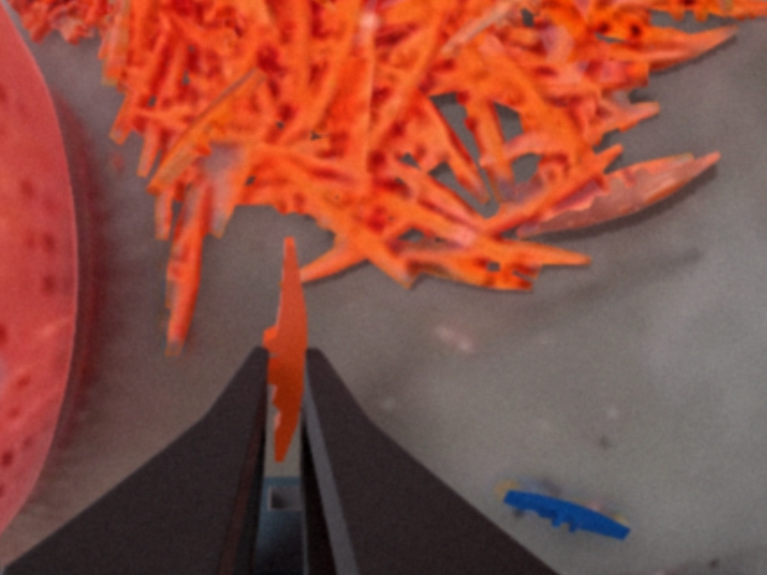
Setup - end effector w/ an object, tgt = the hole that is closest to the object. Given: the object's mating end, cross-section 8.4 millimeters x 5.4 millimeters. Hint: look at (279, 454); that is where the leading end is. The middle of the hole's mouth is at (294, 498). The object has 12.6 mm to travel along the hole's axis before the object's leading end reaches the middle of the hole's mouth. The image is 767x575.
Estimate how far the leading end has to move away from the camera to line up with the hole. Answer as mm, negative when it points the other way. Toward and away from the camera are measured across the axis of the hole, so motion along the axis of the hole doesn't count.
0.0

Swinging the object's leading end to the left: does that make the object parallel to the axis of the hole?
No

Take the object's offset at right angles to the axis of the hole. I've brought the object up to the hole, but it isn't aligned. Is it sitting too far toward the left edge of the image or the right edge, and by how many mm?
The left edge, 3.2 mm

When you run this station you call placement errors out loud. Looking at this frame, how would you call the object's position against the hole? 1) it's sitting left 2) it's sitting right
1
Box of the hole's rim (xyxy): [269, 486, 319, 509]
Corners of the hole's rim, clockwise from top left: (270, 487), (317, 486), (319, 508), (269, 509)
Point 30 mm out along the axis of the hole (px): (294, 386)
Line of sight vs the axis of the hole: 49 degrees
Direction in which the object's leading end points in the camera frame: [-0.05, 0.98, 0.22]
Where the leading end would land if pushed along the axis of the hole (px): (280, 498)
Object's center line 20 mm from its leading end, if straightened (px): (278, 375)
